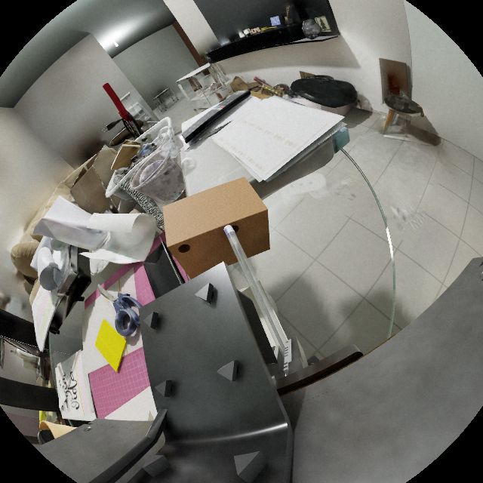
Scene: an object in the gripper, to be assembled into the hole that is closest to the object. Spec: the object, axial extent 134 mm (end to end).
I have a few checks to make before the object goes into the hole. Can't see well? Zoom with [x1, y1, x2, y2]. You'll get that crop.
[170, 180, 270, 280]
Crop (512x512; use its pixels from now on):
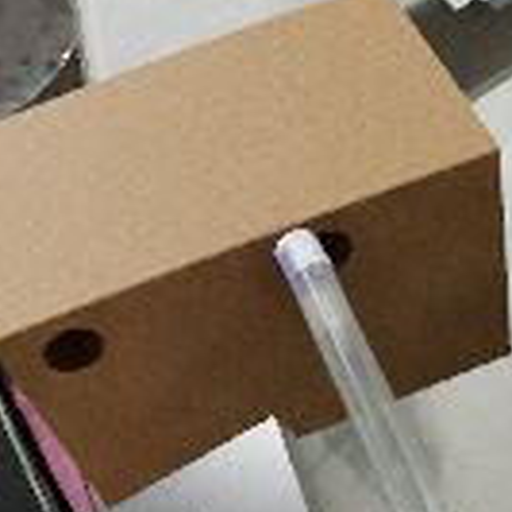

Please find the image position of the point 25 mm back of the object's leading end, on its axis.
(342, 348)

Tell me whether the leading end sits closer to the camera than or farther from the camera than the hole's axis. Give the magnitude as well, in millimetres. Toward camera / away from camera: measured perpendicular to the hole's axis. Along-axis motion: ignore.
9.4 mm closer

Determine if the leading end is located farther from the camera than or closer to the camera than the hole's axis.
closer

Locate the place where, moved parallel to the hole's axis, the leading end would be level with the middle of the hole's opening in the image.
(289, 231)

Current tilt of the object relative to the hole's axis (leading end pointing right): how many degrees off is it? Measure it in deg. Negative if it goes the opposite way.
-1

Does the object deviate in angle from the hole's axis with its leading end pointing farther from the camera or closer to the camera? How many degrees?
0°

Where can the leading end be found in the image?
(295, 245)

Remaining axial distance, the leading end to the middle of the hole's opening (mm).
3.7 mm

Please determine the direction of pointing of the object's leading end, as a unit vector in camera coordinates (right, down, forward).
[-0.35, -0.71, 0.61]

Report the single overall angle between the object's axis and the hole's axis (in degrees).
1
